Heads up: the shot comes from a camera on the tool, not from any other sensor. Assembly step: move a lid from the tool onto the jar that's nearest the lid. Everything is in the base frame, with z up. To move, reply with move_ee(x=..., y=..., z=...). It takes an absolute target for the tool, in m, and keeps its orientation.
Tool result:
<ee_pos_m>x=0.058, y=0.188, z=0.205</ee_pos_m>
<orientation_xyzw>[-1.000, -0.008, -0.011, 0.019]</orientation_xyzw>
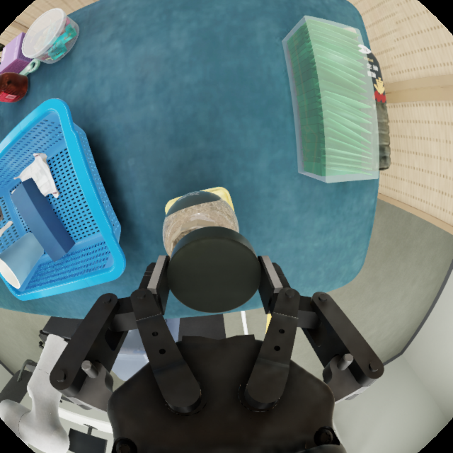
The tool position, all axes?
x=0.058, y=0.188, z=0.205
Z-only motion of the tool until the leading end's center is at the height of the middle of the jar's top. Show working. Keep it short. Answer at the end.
Now at x=0.058, y=0.188, z=0.205
Move by x=0.000, y=0.000, z=-0.028
x: 0.058 + 0.000 = 0.058
y: 0.188 + 0.000 = 0.188
z: 0.205 - 0.028 = 0.177
So: move_ee(x=0.058, y=0.188, z=0.177)
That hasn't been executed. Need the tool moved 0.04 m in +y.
move_ee(x=0.058, y=0.228, z=0.205)
